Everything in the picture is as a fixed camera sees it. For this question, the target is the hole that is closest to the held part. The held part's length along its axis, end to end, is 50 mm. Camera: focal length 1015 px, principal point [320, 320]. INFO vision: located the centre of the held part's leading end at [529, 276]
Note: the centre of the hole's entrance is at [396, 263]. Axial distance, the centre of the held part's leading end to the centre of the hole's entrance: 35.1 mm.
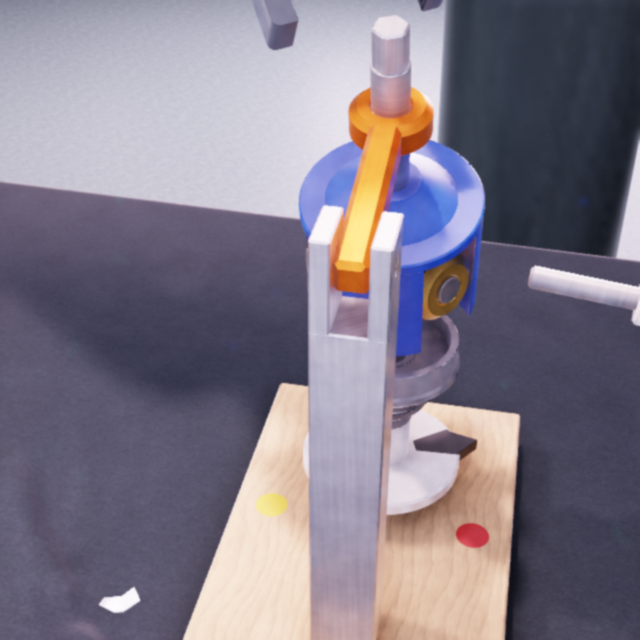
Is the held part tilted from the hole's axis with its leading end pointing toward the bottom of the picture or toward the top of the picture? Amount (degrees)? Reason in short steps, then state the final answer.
Leading end at [529, 276]
20 mm back along its center line: [606, 292]
If it were straight, that would be at [607, 285]
The difference has a component of 7.2 px toward the bottom of the picture
At about 3.87 px/mm, that's 7.2 / 3.87 = 1.9 mm
Its tail end leans asin(1.9 / 20) = 5° that way, so its leading end points toward the top of the picture
Answer: Up, 5°
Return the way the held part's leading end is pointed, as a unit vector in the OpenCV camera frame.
[-0.96, -0.22, 0.18]
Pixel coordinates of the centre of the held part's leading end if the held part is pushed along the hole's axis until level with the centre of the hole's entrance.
[397, 260]
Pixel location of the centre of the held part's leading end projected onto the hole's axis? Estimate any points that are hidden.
[529, 278]
